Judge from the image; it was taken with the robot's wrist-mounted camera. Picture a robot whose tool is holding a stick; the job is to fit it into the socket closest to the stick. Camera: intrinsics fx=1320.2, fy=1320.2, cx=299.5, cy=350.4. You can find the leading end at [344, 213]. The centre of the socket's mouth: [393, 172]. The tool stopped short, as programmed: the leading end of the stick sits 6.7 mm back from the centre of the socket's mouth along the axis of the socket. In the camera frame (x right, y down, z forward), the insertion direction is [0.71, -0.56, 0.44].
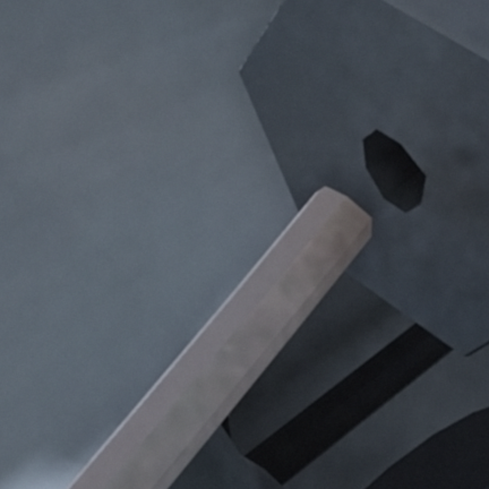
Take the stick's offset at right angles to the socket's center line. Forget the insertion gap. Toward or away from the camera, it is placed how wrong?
Too far away from the camera

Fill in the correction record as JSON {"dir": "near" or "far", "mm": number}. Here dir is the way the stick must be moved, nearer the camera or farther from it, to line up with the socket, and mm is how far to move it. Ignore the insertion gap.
{"dir": "near", "mm": 0.7}

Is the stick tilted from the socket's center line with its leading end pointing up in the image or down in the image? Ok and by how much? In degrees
Up, 12°

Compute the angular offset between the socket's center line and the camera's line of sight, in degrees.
56°

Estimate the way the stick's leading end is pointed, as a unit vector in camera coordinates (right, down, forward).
[0.58, -0.73, 0.36]

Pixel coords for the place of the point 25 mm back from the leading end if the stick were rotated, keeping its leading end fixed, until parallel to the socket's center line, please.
[142, 363]

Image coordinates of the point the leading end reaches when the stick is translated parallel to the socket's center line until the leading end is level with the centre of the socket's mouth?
[392, 178]

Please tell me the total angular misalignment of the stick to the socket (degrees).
13°
